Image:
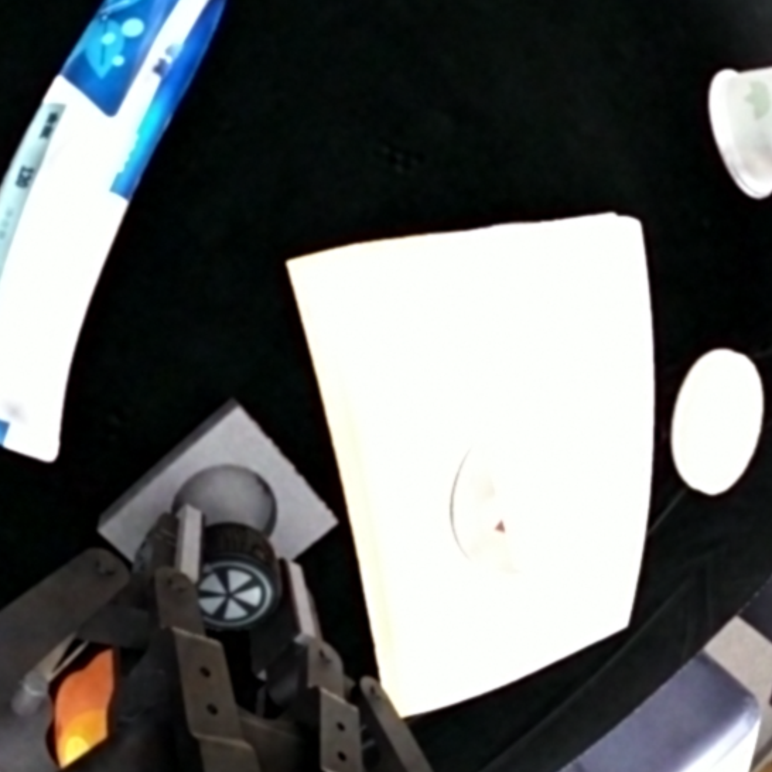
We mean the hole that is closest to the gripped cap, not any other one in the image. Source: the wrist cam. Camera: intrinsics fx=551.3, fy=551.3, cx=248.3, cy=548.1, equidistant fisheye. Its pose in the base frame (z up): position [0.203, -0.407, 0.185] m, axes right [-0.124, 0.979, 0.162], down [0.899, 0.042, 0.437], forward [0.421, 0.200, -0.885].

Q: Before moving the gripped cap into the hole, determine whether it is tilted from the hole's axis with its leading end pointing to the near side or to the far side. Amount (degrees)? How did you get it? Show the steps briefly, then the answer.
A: If it were straight, the gripped cap would be seen about 29° from end-on
It's seen about 36° from end-on
Its back end leans 36 - 29 = 7° to the far side, so its leading end points to the near side
So: near side, 7°
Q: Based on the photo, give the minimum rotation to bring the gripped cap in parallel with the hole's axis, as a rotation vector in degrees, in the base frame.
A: [-6, -10, 0]
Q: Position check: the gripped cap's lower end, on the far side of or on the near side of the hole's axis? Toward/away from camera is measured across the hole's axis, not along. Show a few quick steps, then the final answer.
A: Leading end at (228,563), hole at (224,515)
Gap along the axis ≈ 15.2 mm
Pushed straight in, it lands at (222,542)
Its miss has a component of 25.3 px to the far side
Scale that way ≈ 2.65 px/mm
Offset = 25.3 / 2.65 = 9.5 mm
So: far side
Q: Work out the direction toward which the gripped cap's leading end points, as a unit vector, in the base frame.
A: [-0.17, 0.10, -0.98]
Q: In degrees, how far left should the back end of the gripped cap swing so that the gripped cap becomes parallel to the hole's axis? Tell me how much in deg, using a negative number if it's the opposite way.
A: -9
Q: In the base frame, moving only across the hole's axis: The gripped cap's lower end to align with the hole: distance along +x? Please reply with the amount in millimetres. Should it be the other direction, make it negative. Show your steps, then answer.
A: Move right ≈ 3.2 mm, along [-0.36, 0.93, 0.00]
Move to the far side ≈ -9.6 mm, along [0.93, 0.36, 0.00]
x: 3.2 × -0.36 + -9.6 × 0.93 = -10.1 mm
So: -10.1
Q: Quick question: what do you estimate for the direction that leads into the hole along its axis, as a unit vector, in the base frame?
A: [0.00, 0.00, -1.00]
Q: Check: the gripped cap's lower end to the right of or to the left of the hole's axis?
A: left
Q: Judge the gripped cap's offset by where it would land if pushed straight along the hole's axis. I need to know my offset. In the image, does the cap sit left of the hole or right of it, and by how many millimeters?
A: Left of it, 3.2 mm
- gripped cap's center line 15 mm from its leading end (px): (229,592)
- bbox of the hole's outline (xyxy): [170, 464, 277, 564]
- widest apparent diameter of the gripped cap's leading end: 98 px
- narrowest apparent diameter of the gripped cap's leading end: 79 px
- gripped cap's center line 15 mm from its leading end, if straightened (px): (235,586)
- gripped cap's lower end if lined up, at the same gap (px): (230,534)
